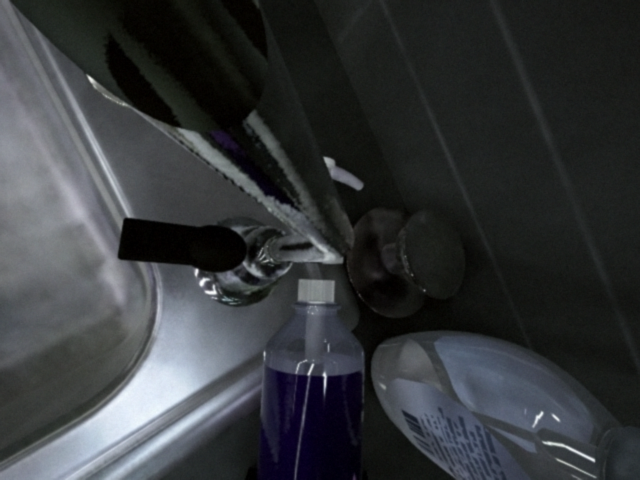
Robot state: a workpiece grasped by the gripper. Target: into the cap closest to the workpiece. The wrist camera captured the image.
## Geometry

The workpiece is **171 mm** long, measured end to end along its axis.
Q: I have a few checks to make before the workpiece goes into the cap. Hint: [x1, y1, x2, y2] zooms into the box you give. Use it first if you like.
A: [180, 200, 380, 400]
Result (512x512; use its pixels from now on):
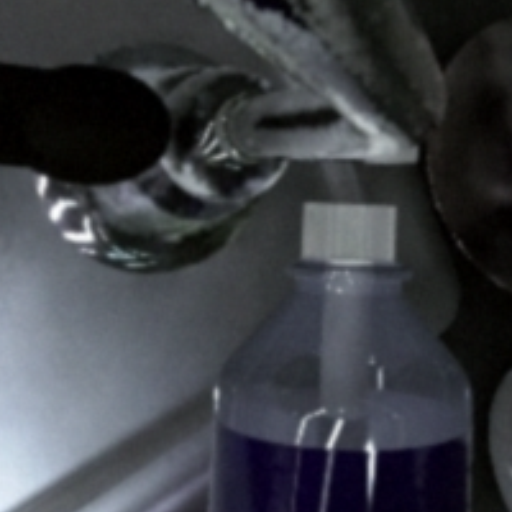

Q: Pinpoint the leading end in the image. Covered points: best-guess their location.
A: (351, 204)

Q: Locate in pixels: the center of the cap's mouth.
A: (352, 160)

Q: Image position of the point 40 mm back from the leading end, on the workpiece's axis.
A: (342, 421)

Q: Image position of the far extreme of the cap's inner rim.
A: (352, 161)

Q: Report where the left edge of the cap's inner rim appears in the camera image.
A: (299, 158)

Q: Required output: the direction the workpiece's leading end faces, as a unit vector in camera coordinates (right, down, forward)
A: [0.04, -0.99, 0.12]

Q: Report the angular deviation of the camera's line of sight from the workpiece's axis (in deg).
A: 90 degrees

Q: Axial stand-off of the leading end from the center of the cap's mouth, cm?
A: 0.84 cm

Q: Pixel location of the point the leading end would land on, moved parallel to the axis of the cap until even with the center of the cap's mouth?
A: (353, 160)
